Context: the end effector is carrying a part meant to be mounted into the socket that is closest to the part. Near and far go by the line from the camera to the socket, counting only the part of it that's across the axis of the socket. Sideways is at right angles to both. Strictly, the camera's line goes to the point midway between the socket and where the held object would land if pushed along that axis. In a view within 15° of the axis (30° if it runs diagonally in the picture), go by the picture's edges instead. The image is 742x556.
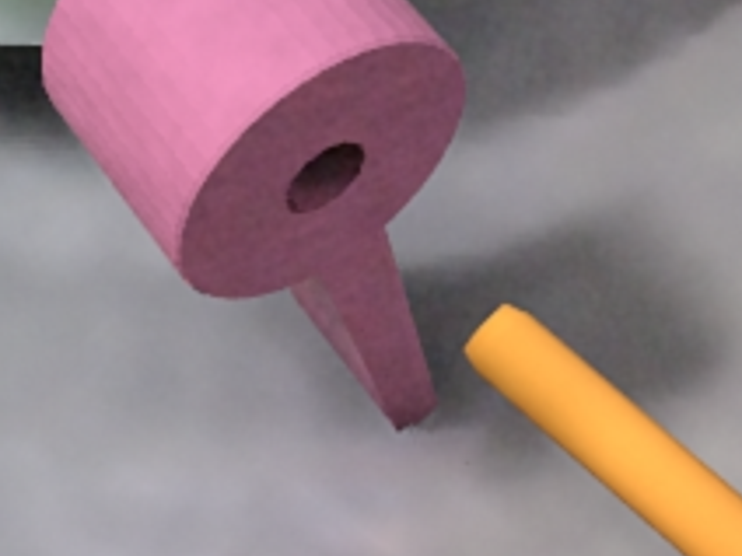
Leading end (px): (484, 327)
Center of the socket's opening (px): (325, 178)
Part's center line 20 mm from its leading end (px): (666, 485)
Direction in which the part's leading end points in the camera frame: [-0.71, -0.67, 0.20]
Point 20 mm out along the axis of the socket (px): (450, 331)
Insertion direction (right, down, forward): [-0.52, -0.75, 0.40]
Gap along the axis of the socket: 23.9 mm
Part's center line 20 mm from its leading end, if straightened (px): (632, 506)
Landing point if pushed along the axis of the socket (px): (328, 138)
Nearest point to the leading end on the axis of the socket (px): (476, 363)

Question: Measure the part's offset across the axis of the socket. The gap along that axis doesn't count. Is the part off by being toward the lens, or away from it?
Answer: Toward the lens, 5.4 mm.

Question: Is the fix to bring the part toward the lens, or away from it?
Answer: Away from the lens, 5.4 mm.

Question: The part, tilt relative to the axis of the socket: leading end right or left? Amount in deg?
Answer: Left, 9 deg

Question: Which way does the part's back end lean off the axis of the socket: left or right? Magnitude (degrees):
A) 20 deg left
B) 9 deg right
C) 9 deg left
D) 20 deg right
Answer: B

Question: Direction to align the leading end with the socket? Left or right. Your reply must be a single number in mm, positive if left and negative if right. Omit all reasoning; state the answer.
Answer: 2.5

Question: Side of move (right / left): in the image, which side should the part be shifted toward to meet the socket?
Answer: Left

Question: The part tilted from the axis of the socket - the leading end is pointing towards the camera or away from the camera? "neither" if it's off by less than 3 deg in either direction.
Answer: Towards

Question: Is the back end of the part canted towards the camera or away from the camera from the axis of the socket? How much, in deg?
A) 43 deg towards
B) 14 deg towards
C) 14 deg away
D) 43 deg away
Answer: C
